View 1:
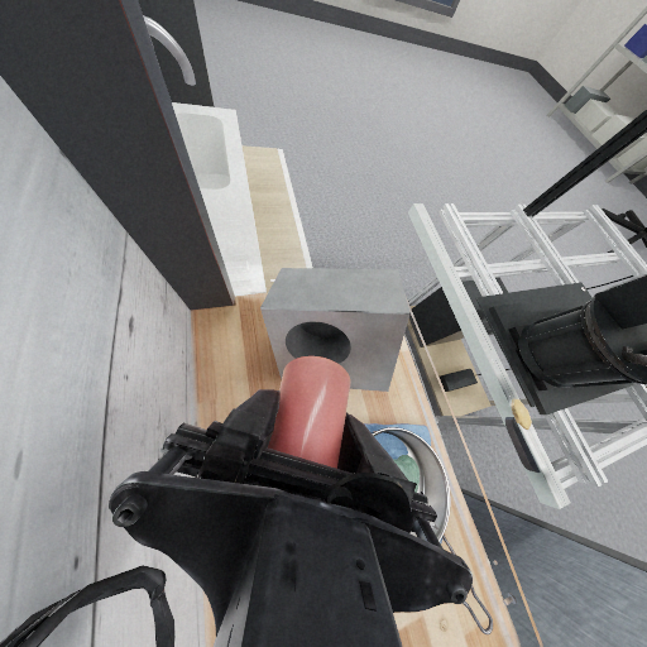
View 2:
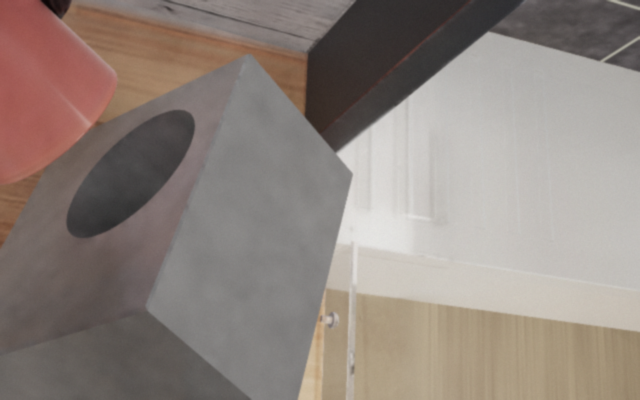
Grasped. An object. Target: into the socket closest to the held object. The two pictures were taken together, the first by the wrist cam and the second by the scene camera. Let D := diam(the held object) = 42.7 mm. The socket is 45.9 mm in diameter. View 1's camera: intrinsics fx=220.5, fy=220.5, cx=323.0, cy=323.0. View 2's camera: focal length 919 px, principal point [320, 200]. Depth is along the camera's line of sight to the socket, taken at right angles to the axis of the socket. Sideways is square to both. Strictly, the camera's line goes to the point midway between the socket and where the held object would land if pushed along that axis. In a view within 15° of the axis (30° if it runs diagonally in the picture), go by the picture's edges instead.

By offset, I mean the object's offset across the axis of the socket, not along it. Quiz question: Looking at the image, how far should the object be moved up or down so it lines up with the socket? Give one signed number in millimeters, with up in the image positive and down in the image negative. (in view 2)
+5 mm
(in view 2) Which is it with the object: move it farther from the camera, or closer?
Move it closer to the camera, 2 mm.
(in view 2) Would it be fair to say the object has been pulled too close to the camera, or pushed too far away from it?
pushed
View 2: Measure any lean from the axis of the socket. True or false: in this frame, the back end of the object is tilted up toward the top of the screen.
True
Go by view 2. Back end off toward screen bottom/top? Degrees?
Toward screen top, 3°
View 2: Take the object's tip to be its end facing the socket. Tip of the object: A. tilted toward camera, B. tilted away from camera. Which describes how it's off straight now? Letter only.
B
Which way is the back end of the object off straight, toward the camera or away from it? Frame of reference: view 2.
Toward the camera, by 2°.
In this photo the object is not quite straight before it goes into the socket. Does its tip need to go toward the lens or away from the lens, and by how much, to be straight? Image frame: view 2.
Toward the lens, 2°
